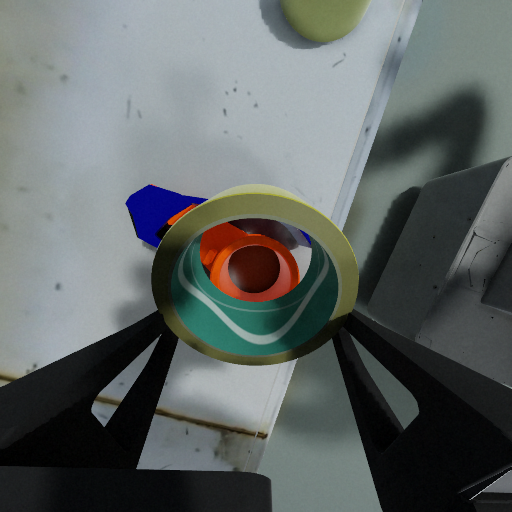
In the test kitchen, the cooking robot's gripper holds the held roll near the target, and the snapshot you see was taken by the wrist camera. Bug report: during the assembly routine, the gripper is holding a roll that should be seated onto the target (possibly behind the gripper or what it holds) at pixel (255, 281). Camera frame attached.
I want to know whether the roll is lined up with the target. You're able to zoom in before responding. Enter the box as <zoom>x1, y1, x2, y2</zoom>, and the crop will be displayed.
<zoom>140, 100, 390, 350</zoom>
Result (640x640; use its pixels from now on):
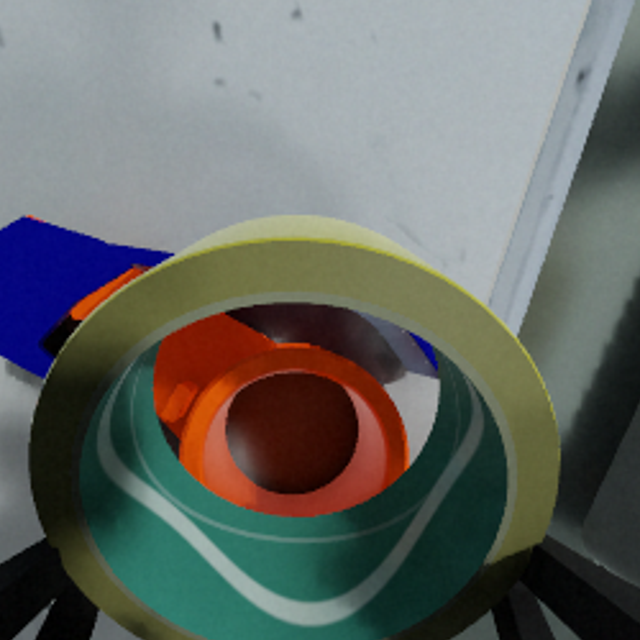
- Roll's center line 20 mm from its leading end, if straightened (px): (297, 414)
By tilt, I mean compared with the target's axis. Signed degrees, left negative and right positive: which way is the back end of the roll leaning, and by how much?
-1.9°
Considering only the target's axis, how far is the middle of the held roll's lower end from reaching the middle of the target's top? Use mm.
Unclear when looking along the axis: roughly 17 to 34 mm. A side view would settle it.
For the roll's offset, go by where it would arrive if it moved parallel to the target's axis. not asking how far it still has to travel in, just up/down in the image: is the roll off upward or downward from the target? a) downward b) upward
b
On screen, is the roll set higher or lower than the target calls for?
higher
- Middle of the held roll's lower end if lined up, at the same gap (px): (297, 485)
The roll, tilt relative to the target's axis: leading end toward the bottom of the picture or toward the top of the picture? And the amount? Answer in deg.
Up, 17.9 degrees
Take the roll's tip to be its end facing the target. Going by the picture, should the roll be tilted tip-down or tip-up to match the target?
tip-down
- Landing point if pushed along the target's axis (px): (294, 393)
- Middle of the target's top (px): (295, 463)
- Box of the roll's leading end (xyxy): [119, 214, 474, 540]
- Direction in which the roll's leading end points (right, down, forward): [0.01, -0.42, 0.91]
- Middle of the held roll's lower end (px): (295, 403)
